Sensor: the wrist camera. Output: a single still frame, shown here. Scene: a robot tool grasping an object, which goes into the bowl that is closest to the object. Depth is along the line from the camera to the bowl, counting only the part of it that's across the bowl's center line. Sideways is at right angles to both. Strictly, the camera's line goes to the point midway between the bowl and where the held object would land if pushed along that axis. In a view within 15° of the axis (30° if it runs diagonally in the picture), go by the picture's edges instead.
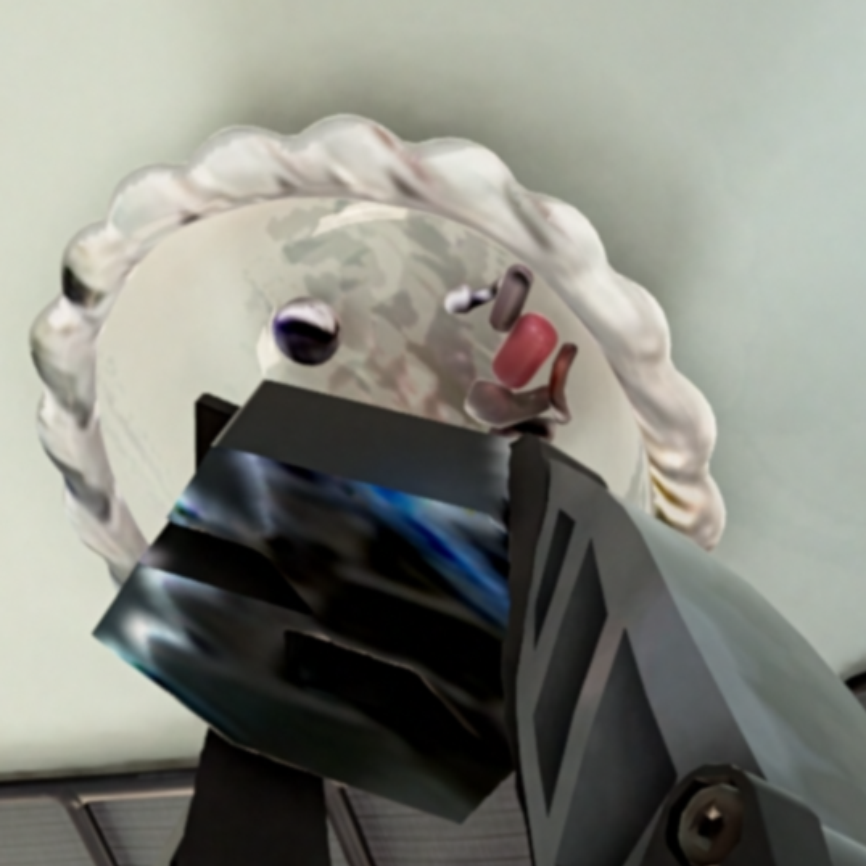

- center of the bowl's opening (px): (351, 485)
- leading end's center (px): (382, 557)
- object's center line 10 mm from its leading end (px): (356, 605)
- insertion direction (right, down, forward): [0.28, -0.48, 0.83]
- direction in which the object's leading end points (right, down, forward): [0.27, -0.49, 0.83]
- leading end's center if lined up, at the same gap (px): (320, 531)
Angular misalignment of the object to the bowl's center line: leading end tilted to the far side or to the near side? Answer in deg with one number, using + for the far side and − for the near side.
0
